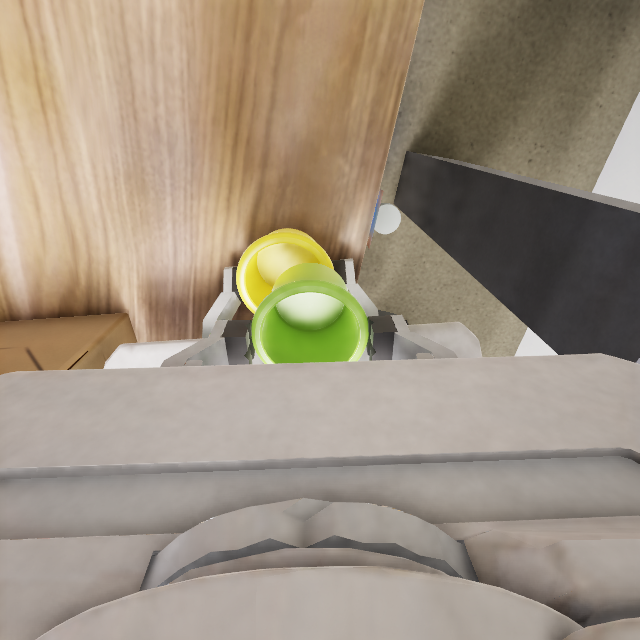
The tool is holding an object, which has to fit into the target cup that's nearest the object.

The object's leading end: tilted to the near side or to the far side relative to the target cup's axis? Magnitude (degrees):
1.5° to the near side
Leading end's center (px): (309, 298)
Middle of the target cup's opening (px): (285, 282)
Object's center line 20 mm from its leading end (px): (310, 317)
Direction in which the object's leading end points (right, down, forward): [-0.03, -0.49, 0.87]
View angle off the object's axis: 25.9°
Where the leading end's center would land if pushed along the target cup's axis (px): (309, 285)
